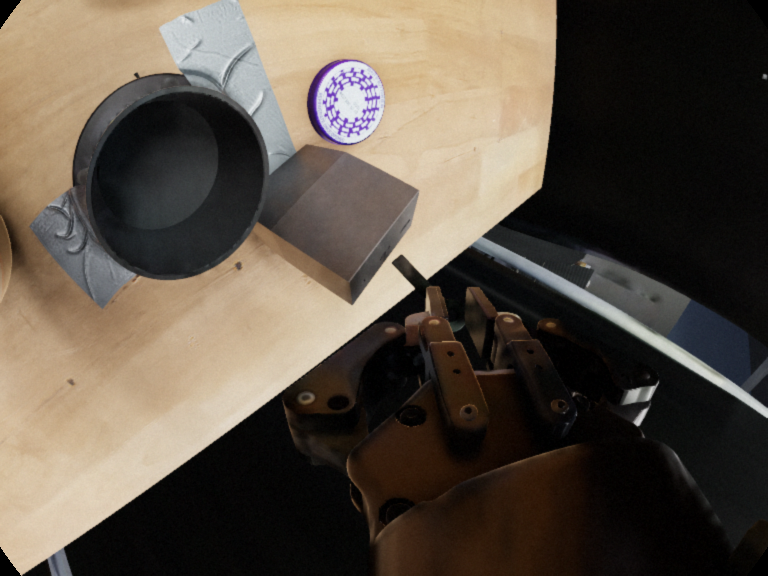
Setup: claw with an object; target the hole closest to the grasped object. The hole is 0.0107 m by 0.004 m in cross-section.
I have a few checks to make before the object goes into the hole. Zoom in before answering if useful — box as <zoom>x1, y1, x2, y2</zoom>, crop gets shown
<zoom>350, 220, 450, 320</zoom>
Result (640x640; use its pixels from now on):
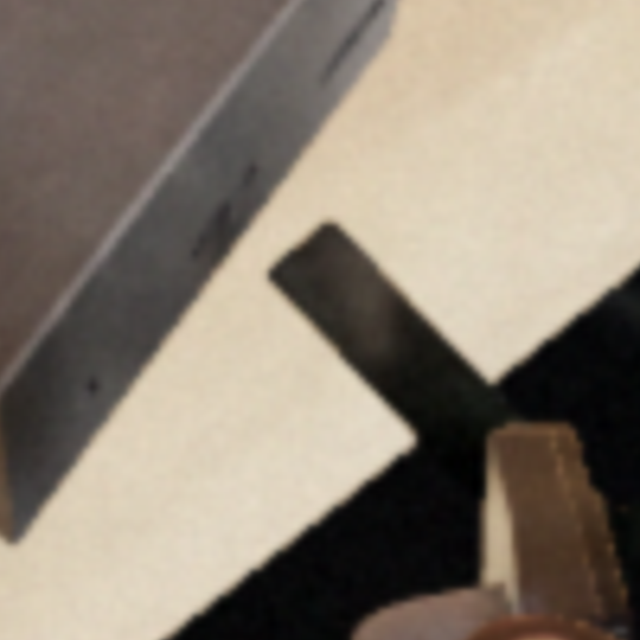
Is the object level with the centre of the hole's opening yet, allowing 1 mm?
No
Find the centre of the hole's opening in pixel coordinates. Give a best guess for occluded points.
(226, 207)
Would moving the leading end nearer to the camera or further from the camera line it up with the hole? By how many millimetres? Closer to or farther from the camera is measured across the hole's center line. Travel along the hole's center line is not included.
Hard to tell from this view: somewhere between 9 mm nearer and 3 mm further. A closer look or another angle would help.
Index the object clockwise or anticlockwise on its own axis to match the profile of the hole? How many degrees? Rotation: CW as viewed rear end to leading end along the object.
Unclear from this view: somewhere between 21.0° clockwise and 11.0° anticlockwise. I'd look again from closer, or from another side.
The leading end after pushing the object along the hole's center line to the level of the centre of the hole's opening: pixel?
(227, 201)
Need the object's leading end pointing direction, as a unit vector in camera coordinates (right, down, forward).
[-0.68, -0.72, 0.11]
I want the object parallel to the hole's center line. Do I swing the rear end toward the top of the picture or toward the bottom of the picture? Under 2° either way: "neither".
Up
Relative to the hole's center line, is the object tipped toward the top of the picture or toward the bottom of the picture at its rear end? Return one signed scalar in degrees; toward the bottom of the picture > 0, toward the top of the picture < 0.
14.2
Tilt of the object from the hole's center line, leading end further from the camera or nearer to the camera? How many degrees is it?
Nearer, 0.3°
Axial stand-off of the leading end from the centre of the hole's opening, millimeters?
7 mm
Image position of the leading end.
(295, 243)
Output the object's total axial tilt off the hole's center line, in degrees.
14.2°
